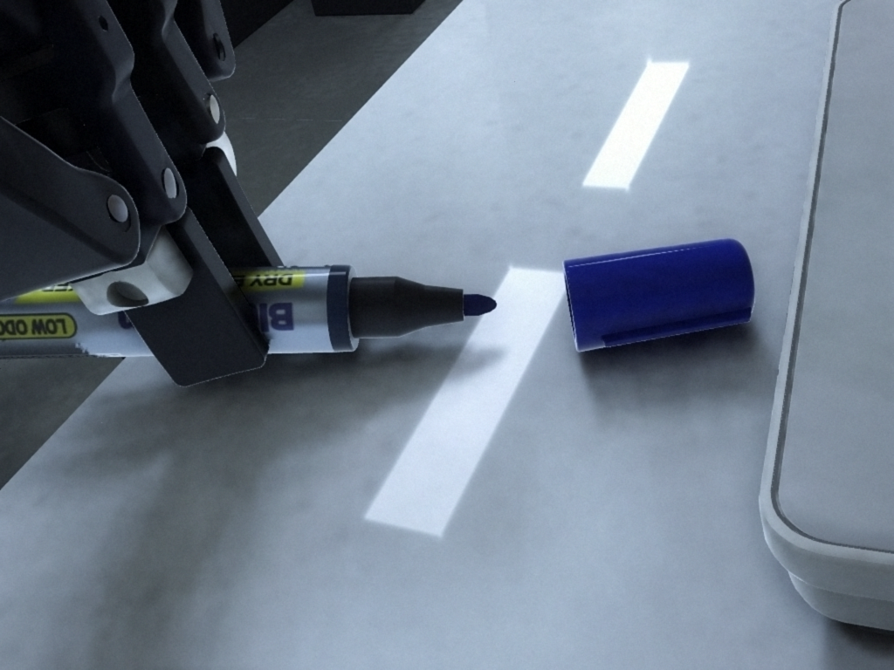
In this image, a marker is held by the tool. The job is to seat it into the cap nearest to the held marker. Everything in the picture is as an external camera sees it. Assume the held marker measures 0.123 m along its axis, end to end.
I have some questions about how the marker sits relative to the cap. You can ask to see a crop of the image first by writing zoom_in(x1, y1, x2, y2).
zoom_in(350, 150, 610, 410)
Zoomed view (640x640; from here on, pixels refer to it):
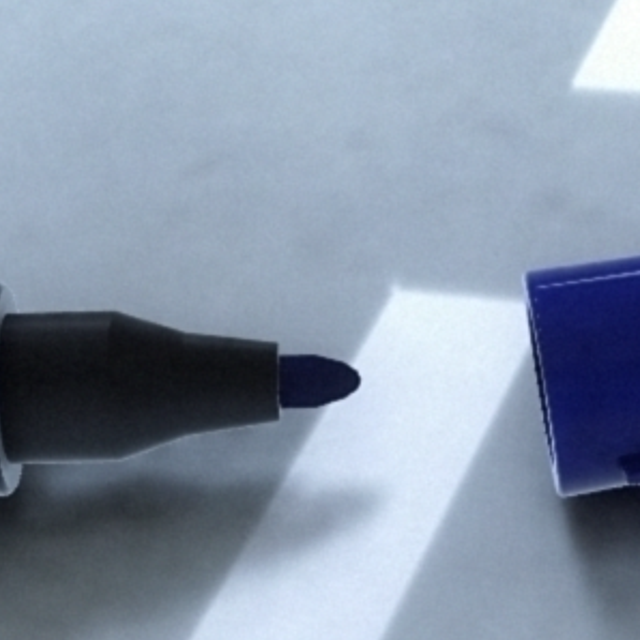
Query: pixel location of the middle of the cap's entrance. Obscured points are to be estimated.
(540, 384)
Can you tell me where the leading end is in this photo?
(361, 380)
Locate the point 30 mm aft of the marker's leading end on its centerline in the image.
(13, 388)
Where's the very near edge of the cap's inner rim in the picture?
(543, 384)
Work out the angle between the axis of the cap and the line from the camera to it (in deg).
88°
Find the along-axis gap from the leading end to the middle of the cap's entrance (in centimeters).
1.46 cm
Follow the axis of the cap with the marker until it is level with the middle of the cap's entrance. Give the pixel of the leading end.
(531, 352)
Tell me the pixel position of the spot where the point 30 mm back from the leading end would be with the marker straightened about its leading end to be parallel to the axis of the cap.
(19, 436)
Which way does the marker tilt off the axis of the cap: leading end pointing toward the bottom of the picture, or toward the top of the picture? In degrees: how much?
Down, 8°
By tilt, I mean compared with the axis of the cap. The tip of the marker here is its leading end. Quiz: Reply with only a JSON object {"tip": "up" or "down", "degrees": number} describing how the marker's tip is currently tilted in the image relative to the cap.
{"tip": "down", "degrees": 8}
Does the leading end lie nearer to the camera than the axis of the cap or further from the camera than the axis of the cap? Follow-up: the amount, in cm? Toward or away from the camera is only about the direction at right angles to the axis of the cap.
Unclear from this view: probably between 0.60 cm nearer and 1.40 cm further. A closer look or another angle would help.
